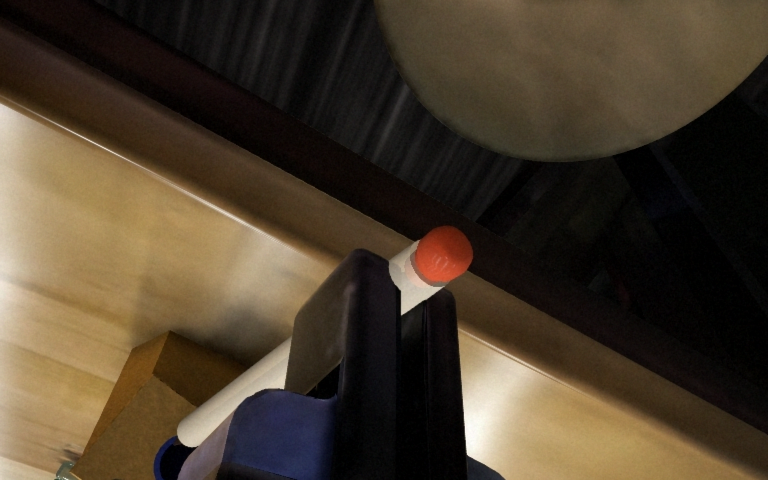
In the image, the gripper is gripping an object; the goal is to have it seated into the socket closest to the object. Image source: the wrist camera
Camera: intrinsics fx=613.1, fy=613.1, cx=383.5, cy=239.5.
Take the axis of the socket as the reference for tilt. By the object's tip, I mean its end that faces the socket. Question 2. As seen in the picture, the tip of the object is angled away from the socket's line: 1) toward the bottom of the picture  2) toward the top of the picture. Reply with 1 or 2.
1
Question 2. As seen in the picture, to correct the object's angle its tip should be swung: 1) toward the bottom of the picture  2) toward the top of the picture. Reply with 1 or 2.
2
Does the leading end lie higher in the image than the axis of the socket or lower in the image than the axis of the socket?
higher
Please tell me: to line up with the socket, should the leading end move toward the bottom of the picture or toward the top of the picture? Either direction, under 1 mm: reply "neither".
down
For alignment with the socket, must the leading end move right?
yes
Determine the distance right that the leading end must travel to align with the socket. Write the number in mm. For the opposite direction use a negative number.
3.6
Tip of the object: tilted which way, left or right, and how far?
12° to the left
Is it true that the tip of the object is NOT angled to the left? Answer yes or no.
no
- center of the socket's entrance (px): (184, 464)
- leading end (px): (174, 444)
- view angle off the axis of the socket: 6 deg
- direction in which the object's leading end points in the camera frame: [-0.55, 0.45, 0.71]
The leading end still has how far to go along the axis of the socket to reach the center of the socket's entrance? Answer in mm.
Can't tell exactly when looking along the axis: roughly 0 to 7 mm. A look from the side would help.
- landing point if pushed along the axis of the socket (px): (173, 443)
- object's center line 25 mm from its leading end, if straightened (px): (181, 446)
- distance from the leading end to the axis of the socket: 6.6 mm
